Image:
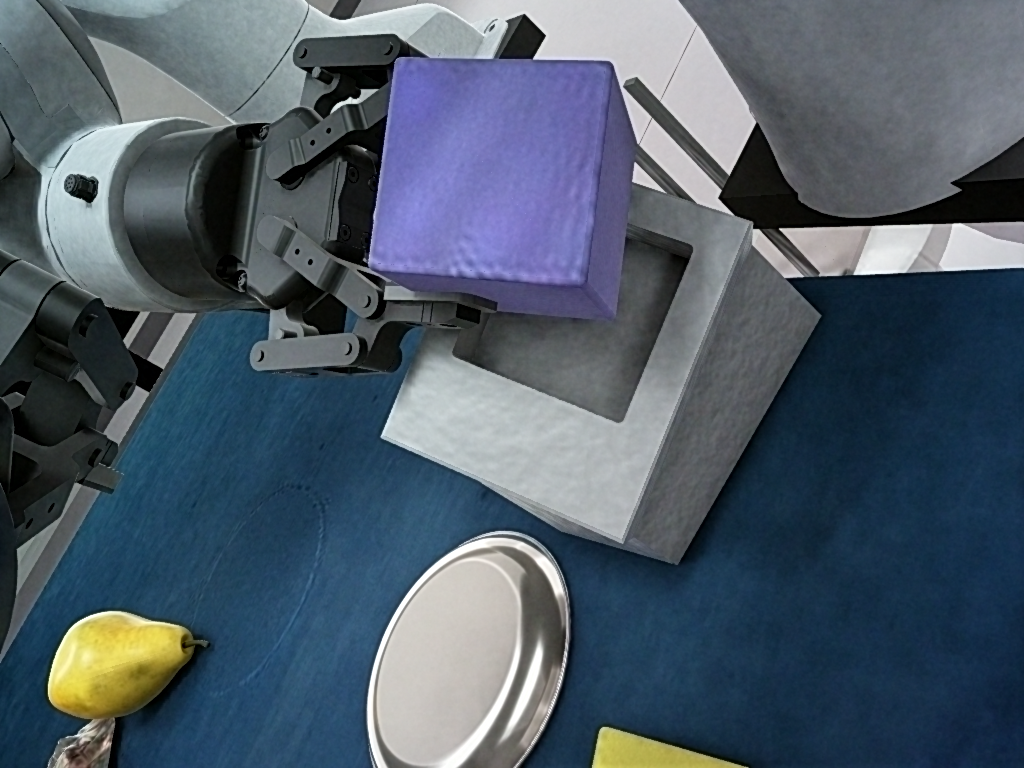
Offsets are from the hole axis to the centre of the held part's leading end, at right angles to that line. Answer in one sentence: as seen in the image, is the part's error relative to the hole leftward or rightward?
Its error is leftward.
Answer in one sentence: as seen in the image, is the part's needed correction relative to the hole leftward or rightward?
Its needed correction is rightward.
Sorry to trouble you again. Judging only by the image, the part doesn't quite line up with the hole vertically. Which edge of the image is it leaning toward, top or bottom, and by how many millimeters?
Top, 31 mm
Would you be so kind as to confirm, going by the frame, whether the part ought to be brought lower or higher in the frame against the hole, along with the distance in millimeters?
Lower, 31 mm
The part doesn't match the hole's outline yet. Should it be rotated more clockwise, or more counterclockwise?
It should be rotated more clockwise.
